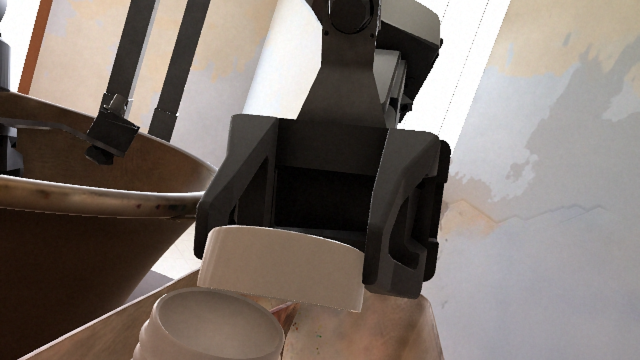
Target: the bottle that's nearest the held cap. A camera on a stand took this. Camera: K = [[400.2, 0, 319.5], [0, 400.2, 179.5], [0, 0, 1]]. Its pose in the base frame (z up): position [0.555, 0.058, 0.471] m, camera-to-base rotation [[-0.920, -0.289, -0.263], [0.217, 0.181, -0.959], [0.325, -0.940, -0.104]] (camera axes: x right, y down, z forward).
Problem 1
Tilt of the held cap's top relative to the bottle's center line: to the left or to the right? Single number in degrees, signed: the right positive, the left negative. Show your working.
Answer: Lower end at [279, 299]
10 mm back along its center line: [286, 259]
If it were straight, that would be at [292, 262]
The difference has a component of 5.4 px to the left
At about 3.95 px/mm, that's 5.4 / 3.95 = 1.4 mm
Its top leans asin(1.4 / 10) = 8° that way, so its lower end points to the right
Final answer: -8
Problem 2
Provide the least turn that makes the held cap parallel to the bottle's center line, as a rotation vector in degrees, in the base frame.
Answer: [-26, -3, 0]
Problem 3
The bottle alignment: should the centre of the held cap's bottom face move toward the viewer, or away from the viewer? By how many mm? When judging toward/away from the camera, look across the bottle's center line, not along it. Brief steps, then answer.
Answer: Lower end at [279, 299], bottle at [222, 318]
Gap along the axis ≈ 11.2 mm
Pushed straight on, it lands at [265, 339]
Its miss has a component of 7.2 px toward the viewer
Scale that way ≈ 2.01 px/mm
Offset = 7.2 / 2.01 = 3.6 mm
Final answer: away, 3.6 mm
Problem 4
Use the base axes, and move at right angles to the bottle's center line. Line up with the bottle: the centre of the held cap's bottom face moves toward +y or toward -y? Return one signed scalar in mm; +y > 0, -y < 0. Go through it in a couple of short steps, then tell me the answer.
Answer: Move to the right ≈ -12.3 mm, along [-0.98, 0.20, 0.00]
Move away from the viewer ≈ 3.6 mm, along [-0.20, -0.98, 0.00]
y: -12.3 × 0.2 + 3.6 × -0.98 = -6.0 mm
Final answer: -6.0
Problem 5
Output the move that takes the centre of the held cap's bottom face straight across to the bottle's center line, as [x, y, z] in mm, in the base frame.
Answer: [11.3, -6.0, 0.0]
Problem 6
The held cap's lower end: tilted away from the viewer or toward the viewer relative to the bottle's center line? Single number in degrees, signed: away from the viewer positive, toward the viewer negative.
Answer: -25
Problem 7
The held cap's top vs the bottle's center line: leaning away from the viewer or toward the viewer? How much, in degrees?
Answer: away, 25°
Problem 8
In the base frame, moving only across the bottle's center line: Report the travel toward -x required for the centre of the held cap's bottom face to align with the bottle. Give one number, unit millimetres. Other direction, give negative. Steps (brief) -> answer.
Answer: Move to the right ≈ -12.3 mm, along [-0.98, 0.20, 0.00]
Move away from the viewer ≈ 3.6 mm, along [-0.20, -0.98, 0.00]
x: -12.3 × -0.98 + 3.6 × -0.2 = 11.3 mm
Final answer: -11.3
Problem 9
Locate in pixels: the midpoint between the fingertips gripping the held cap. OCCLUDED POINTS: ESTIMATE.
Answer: [283, 242]
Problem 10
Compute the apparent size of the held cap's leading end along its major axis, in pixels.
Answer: 166 px
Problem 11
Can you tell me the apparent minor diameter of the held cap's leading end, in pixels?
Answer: 2 px
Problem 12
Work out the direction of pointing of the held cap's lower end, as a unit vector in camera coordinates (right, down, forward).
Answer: [-0.15, 0.94, -0.31]
